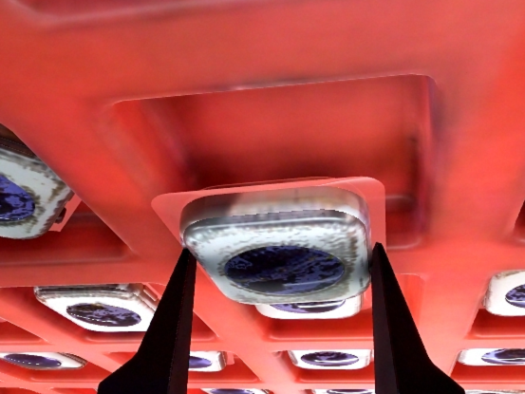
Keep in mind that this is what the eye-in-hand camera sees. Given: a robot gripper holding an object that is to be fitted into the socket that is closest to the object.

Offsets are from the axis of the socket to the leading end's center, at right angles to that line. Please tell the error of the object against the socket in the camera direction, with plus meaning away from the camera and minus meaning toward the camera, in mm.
+15 mm
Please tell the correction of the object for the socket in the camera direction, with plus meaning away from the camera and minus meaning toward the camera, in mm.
-15 mm
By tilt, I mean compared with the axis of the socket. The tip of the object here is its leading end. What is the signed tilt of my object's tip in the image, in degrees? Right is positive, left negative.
-2°
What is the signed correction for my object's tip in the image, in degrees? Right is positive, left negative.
2°
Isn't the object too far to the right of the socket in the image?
No
